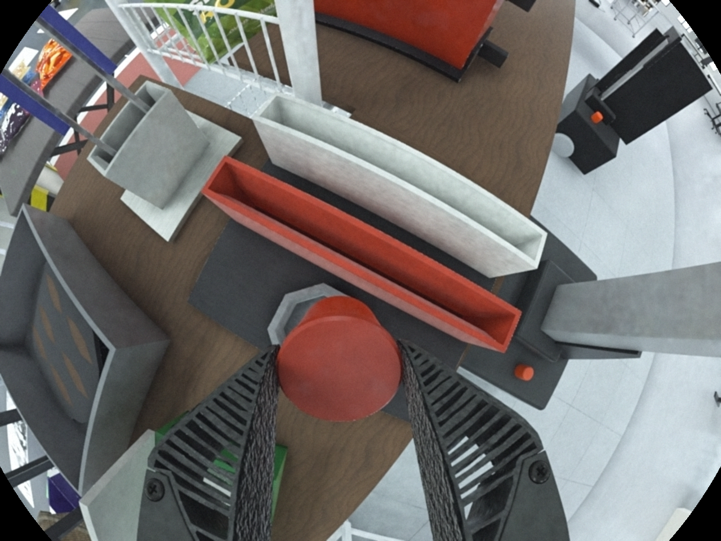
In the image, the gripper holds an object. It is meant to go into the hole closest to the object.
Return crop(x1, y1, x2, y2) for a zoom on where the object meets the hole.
crop(230, 230, 480, 480)
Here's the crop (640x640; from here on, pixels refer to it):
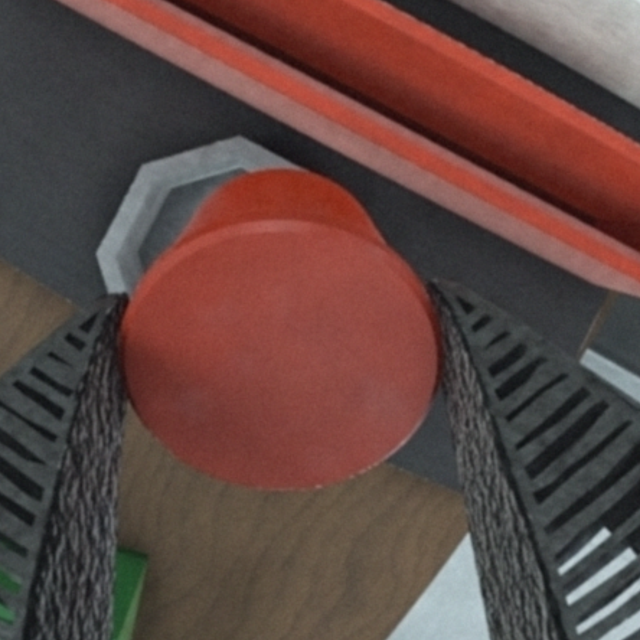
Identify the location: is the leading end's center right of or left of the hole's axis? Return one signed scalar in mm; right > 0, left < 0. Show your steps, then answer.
Leading end at [281, 261], hole at [226, 269]
Gap along the axis ≈ 37.7 mm
Pushed straight in, it lands at [282, 243]
Its miss has a component of 55.8 px right
Scale that way ≈ 4.64 px/mm
Offset = 55.8 / 4.64 = 12.0 mm
Answer: 12.0
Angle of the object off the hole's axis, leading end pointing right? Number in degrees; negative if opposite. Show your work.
Leading end at [281, 261]
30 mm back along its center line: [280, 358]
If it were straight, that would be at [279, 286]
The difference has a component of 1.1 px right
At about 8.09 px/mm, that's 1.1 / 8.09 = 0.1 mm
Its back end leans asin(0.1 / 30) = 0° that way
Answer: 0
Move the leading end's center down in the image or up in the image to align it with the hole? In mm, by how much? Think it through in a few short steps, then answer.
Leading end at [281, 261], hole at [226, 269]
Gap along the axis ≈ 37.7 mm
Pushed straight in, it lands at [282, 243]
Its miss has a component of 26.7 px up in the image
Scale that way ≈ 4.6 px/mm
Offset = 26.7 / 4.6 = 5.8 mm
Answer: down, 5.8 mm
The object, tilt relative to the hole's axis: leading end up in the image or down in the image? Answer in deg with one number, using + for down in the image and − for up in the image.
-18
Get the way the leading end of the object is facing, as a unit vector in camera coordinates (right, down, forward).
[-0.07, -0.21, 0.98]
